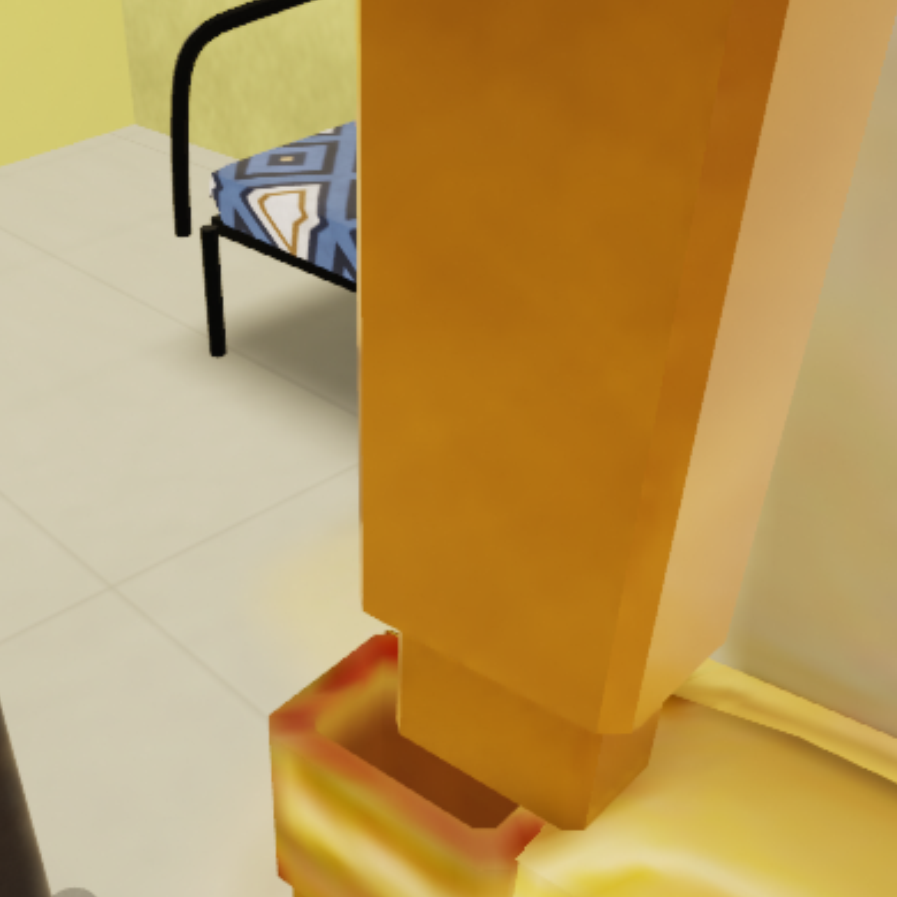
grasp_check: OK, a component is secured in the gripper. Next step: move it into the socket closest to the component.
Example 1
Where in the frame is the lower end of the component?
(517, 742)
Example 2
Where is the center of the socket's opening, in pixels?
(435, 739)
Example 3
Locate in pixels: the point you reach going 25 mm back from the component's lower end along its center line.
(538, 576)
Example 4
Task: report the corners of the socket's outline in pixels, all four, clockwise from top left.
(303, 724), (391, 655), (575, 755), (487, 839)
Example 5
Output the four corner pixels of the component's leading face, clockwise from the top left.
(388, 727), (468, 660), (655, 757), (576, 838)
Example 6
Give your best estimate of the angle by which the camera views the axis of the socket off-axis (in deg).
45
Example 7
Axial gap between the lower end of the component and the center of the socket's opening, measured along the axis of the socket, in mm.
1 mm
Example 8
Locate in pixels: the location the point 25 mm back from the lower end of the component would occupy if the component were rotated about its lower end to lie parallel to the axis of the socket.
(541, 574)
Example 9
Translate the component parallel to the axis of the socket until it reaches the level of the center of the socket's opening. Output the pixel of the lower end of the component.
(516, 747)
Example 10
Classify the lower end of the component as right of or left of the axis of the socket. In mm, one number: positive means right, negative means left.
10
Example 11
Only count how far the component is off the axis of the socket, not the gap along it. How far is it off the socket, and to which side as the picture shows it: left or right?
10 mm to the right
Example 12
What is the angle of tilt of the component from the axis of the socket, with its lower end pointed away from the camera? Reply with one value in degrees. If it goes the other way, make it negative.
1
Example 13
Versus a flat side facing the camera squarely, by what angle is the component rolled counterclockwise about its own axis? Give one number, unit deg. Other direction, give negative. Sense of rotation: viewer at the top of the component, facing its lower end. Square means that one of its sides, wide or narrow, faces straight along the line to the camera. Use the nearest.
-30
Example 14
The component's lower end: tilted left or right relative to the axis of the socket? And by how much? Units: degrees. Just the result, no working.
1 deg right
